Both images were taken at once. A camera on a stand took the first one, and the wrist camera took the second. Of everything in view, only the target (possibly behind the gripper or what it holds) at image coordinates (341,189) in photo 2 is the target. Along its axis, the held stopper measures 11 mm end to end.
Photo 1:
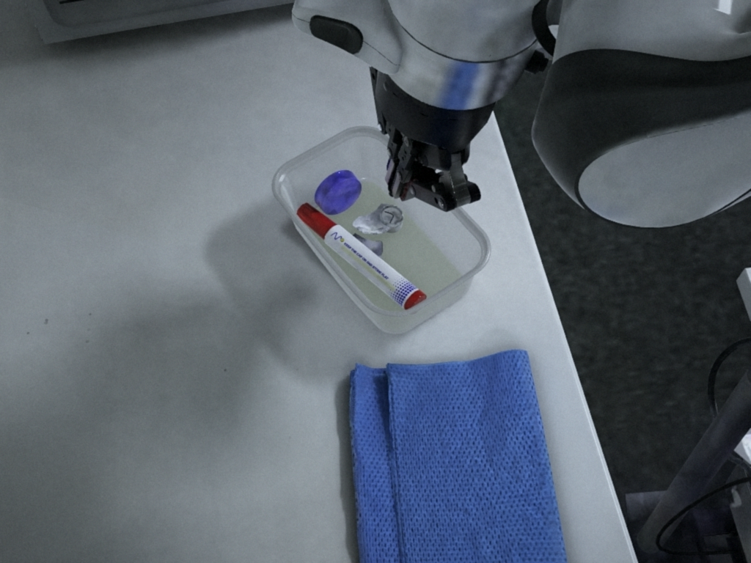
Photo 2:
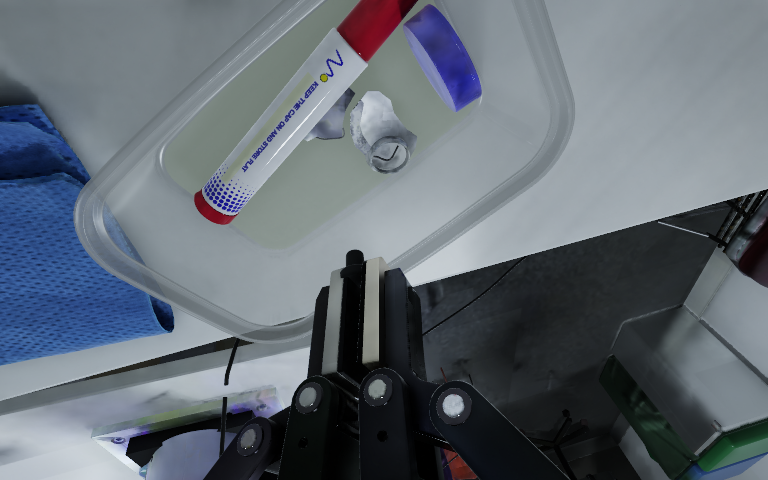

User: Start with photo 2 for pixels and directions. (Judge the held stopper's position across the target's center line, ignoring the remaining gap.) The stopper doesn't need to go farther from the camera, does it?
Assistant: No, it doesn't.
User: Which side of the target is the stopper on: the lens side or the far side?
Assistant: the far side
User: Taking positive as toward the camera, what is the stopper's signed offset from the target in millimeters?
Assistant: -11 mm
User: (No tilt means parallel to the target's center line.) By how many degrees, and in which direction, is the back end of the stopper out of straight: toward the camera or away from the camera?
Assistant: 11°, away from the camera
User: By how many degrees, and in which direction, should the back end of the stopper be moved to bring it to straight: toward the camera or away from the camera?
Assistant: 11°, toward the camera
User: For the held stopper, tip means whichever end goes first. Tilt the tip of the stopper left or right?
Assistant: Left
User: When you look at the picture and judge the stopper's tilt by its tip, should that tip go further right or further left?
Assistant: The tip should go further left.
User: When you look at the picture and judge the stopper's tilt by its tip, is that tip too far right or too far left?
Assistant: The tip is too far right.
